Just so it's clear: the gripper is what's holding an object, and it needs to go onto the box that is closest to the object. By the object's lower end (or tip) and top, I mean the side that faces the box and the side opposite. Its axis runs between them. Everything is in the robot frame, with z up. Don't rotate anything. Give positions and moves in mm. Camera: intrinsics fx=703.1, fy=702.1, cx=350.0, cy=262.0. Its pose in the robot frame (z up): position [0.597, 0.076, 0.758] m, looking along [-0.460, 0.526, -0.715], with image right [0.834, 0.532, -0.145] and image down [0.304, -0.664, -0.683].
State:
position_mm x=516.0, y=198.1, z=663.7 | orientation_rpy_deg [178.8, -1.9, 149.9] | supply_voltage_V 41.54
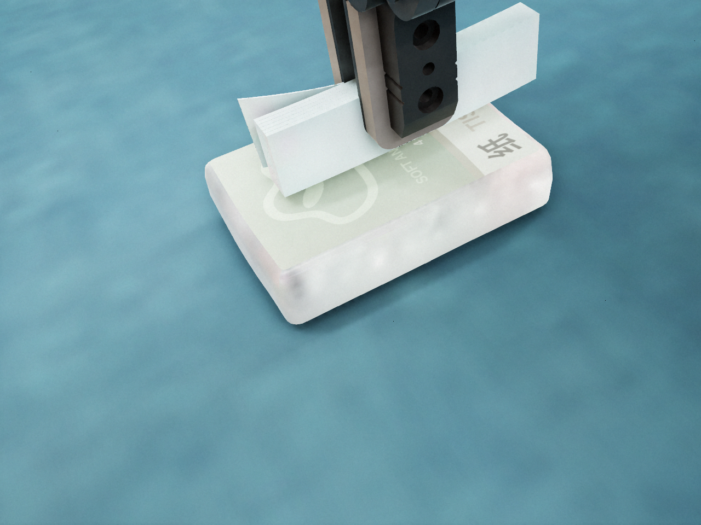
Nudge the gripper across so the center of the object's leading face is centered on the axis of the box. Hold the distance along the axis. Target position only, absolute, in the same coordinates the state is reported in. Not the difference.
x=510.3, y=188.5, z=663.7
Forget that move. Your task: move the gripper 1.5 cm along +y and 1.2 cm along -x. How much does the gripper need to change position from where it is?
x=-12.0, y=15.0, z=0.0
